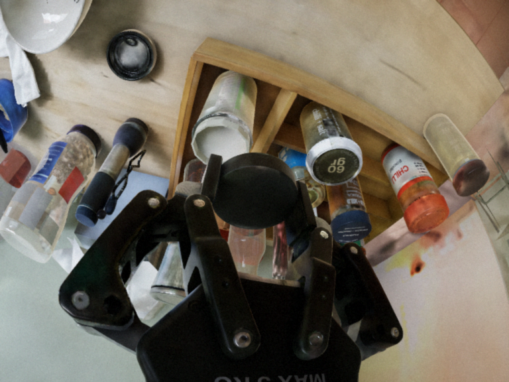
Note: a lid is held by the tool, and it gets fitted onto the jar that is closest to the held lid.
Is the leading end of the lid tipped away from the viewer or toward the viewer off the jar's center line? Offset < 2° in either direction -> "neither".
away
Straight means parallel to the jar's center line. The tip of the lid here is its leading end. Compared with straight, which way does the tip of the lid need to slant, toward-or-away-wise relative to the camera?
Toward the camera
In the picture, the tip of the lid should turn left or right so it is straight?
right
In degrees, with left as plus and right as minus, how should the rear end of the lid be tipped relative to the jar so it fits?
+3°
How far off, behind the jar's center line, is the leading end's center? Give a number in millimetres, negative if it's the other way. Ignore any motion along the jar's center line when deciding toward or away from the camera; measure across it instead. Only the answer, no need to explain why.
-10.6
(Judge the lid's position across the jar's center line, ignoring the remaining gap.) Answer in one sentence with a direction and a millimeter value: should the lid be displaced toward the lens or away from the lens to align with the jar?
It should be displaced 10.6 mm away from the lens.
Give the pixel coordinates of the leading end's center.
[254, 187]
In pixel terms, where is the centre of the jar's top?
[219, 148]
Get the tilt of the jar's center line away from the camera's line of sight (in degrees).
41
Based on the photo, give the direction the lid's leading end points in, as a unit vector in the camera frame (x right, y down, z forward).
[-0.02, -0.67, 0.75]
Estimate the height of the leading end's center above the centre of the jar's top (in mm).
43.3
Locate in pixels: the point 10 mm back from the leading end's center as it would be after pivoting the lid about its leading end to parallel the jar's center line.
[253, 201]
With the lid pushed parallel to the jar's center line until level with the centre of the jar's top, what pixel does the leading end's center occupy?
[257, 142]
